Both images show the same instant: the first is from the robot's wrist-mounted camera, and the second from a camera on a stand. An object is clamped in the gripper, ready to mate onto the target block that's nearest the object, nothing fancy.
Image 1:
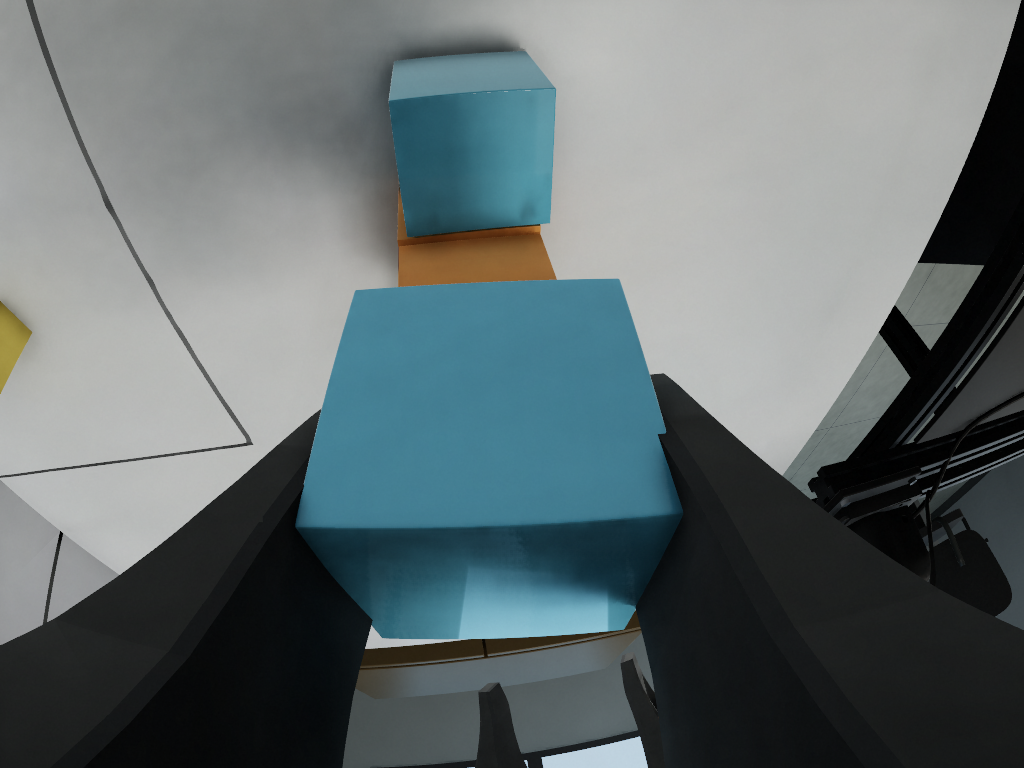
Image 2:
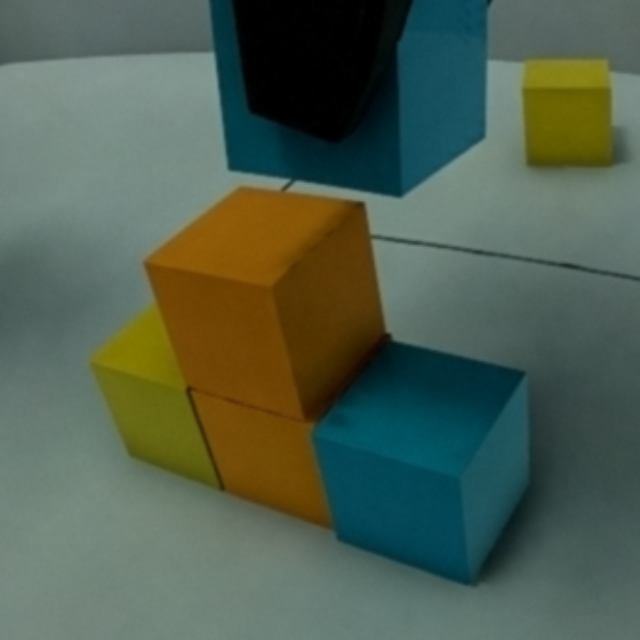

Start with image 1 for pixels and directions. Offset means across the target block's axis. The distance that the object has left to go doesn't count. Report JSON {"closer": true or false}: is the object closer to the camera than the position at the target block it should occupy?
{"closer": false}

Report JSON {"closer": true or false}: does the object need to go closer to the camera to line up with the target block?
{"closer": true}

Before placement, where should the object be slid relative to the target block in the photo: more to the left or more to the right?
It should be slid more to the right.

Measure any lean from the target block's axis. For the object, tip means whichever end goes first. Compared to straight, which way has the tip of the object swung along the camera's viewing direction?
Away from the camera

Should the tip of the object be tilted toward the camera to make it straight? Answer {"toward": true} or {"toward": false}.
{"toward": true}

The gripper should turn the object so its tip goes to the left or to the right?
So the tip goes to the left.
